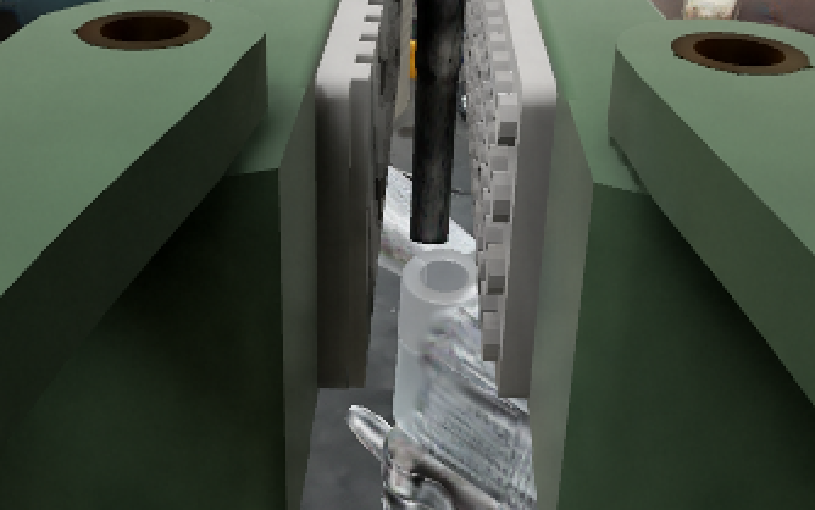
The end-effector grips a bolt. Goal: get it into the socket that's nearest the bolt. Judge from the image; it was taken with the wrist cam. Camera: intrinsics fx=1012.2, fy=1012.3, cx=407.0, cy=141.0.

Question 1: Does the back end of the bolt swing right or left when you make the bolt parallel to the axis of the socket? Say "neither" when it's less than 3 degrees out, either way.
neither
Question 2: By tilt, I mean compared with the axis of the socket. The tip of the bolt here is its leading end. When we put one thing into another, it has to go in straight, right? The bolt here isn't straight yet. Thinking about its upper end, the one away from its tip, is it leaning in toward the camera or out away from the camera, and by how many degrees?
Out away from the camera, 4 degrees.
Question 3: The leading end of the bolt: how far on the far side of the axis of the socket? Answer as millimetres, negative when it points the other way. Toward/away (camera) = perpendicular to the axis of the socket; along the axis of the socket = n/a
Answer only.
2.7
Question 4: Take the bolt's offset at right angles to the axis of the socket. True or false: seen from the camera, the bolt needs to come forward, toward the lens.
True
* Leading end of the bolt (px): (428, 240)
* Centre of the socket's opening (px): (444, 275)
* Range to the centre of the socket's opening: 14.2 cm
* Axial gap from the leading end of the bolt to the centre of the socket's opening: 3.6 mm
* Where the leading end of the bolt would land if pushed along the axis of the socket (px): (427, 260)
